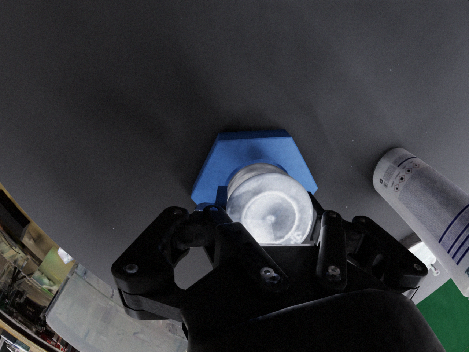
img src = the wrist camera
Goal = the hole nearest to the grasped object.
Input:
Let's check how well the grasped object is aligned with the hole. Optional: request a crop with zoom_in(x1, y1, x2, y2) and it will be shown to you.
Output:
zoom_in(170, 100, 340, 270)
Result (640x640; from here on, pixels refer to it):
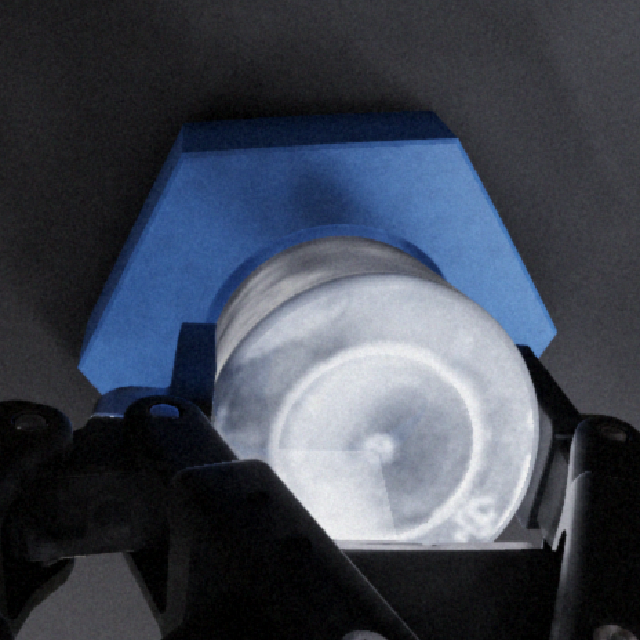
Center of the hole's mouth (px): (325, 352)
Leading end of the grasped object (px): (332, 376)
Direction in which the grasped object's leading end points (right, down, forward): [-0.02, -0.17, 0.98]
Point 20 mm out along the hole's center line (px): (337, 402)
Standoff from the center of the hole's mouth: 9.9 mm
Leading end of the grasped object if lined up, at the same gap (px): (330, 376)
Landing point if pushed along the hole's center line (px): (326, 352)
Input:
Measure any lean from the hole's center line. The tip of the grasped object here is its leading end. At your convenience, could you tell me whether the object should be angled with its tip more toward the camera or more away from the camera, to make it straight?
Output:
Toward
